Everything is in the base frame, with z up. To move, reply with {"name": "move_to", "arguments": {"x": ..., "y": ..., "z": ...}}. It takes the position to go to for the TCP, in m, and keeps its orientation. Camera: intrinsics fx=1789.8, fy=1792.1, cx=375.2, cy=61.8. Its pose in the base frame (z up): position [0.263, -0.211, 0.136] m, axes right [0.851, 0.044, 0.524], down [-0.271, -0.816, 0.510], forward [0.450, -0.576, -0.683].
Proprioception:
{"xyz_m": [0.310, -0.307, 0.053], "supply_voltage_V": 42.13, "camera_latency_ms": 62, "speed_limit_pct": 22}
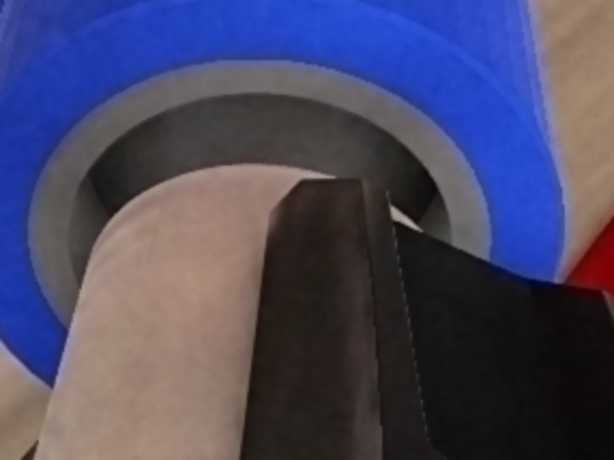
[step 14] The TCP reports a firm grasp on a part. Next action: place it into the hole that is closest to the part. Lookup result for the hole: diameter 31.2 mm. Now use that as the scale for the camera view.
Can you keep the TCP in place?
{"name": "move_to", "arguments": {"x": 0.310, "y": -0.307, "z": 0.053}}

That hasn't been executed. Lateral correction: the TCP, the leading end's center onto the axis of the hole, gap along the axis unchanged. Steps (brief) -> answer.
Now at [0.310, -0.307, 0.053]
Move by [-0.001, -0.001, -0.001]
x: 0.310 - 0.001 = 0.309
y: -0.307 - 0.001 = -0.308
z: 0.053 - 0.001 = 0.052
Answer: {"name": "move_to", "arguments": {"x": 0.309, "y": -0.308, "z": 0.052}}
